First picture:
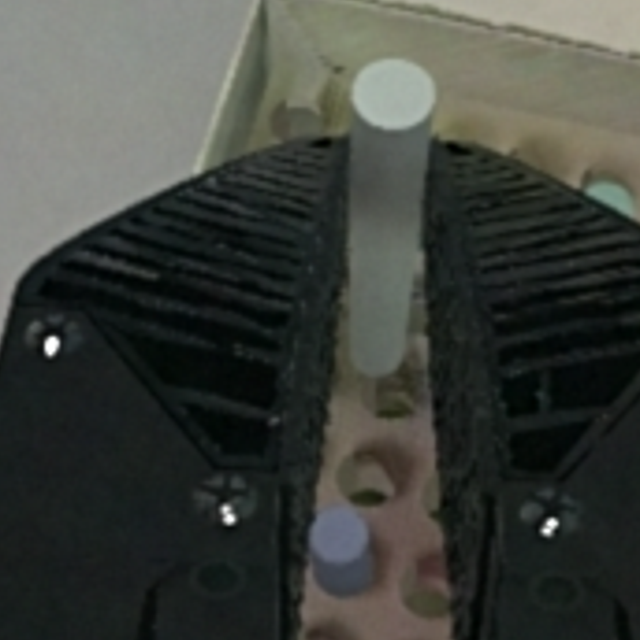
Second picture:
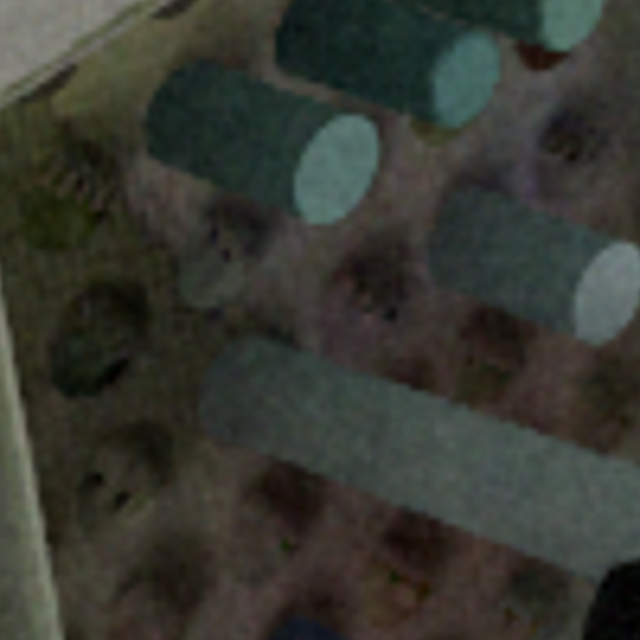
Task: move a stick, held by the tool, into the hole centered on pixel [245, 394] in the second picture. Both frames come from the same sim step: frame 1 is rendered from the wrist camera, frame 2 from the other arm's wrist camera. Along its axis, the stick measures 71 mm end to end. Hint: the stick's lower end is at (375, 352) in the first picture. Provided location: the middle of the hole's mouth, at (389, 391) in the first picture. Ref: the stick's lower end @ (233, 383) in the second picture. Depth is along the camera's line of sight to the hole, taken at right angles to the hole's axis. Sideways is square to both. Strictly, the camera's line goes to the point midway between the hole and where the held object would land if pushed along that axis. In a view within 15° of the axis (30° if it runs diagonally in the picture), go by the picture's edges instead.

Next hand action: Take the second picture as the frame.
Move the stick 5 mm to the far side. Then slide it straight in.
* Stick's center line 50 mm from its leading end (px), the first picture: (387, 187)
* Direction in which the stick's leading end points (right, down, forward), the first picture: [-0.02, 0.45, 0.89]
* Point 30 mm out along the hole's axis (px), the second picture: (492, 497)
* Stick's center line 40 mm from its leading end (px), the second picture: (583, 510)
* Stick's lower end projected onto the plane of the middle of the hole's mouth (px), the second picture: (208, 372)
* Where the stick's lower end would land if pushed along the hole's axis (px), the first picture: (376, 360)
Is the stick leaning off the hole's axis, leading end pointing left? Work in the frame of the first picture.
Yes
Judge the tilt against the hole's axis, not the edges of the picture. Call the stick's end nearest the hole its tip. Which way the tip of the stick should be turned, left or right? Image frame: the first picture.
It should be turned to the right.
